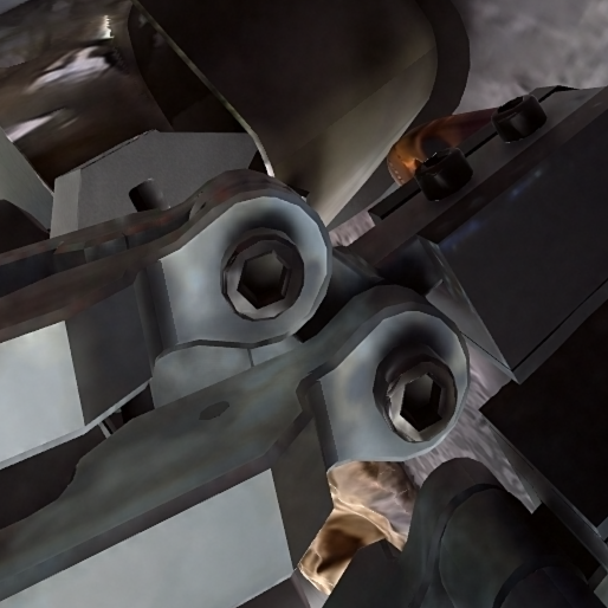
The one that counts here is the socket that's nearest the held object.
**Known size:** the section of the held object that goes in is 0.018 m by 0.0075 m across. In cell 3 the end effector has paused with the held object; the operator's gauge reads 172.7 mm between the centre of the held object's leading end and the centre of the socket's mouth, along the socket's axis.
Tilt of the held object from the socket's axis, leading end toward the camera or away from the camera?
Away
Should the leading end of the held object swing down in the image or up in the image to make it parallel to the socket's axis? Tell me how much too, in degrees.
0°
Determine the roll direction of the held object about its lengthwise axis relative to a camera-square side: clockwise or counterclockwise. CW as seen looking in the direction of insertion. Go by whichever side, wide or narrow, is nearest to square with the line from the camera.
Counterclockwise
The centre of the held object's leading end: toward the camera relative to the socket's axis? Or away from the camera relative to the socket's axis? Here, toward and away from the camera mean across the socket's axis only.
Away
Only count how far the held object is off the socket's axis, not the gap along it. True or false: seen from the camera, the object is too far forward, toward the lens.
False
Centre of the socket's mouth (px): (152, 206)
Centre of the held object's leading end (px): (399, 167)
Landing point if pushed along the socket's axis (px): (159, 205)
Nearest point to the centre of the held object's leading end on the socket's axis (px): (389, 168)
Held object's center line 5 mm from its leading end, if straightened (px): (412, 165)
